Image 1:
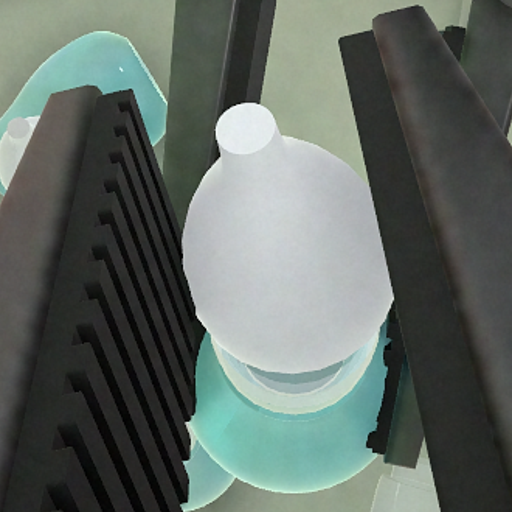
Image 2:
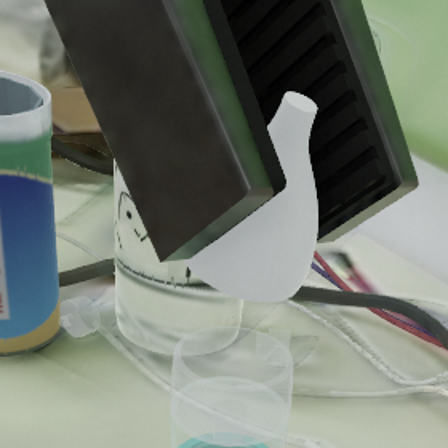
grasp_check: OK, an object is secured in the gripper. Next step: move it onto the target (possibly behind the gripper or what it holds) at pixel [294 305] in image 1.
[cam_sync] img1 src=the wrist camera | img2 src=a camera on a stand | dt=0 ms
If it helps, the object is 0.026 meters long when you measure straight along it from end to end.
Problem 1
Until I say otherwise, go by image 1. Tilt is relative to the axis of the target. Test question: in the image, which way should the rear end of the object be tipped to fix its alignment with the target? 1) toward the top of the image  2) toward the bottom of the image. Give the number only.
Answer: 2
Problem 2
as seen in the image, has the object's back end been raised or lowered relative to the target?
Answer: it's been raised.
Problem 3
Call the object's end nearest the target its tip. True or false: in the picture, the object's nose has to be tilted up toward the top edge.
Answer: True
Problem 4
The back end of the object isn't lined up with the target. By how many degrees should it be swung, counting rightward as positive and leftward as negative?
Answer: +7.7°
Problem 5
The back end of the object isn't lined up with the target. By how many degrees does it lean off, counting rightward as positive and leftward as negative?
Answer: -7.7°
